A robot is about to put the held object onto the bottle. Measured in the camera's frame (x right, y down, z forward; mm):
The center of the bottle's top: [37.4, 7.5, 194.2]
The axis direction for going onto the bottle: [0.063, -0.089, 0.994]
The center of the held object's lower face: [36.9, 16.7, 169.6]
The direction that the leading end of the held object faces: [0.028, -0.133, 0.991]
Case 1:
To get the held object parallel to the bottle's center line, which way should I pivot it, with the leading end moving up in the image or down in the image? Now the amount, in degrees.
down, 3 degrees

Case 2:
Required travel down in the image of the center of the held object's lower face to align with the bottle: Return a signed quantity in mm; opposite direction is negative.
-7.0

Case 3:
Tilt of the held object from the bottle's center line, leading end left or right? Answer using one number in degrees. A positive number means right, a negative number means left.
-2

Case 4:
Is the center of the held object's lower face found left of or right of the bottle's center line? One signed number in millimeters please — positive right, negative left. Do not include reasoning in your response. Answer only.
1.1
